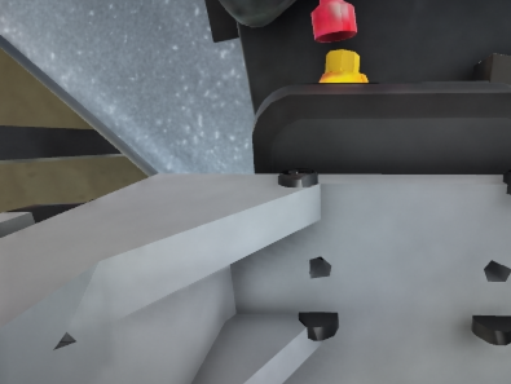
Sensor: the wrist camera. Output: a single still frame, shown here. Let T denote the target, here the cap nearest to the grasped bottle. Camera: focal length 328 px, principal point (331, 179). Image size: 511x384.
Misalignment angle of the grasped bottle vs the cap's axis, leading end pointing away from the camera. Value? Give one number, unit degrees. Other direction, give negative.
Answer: 11

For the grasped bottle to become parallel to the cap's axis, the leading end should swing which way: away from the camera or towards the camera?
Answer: towards

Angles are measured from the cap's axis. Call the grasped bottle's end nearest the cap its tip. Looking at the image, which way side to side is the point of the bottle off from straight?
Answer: Right

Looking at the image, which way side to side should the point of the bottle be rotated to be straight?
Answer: Left

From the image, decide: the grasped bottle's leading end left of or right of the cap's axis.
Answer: right

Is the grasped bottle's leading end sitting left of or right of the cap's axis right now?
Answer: right

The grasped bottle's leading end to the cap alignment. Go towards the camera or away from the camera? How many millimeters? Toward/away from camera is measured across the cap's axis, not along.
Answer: Can't tell exactly from this view: probably between 3 mm towards and 8 mm away. I'd look again from closer, or from another side.

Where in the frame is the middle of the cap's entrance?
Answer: (335, 36)

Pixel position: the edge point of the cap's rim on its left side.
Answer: (317, 38)

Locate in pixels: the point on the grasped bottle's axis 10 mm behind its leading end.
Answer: (341, 77)

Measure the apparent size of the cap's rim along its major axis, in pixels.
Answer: 36

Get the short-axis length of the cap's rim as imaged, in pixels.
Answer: 8

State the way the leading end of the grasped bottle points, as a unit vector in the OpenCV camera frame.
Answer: [0.05, -1.00, -0.01]

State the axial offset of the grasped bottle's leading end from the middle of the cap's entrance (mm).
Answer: 10

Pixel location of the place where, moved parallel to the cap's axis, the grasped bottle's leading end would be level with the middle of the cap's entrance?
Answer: (340, 33)

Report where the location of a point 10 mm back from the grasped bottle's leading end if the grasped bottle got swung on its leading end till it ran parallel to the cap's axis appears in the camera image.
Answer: (345, 78)
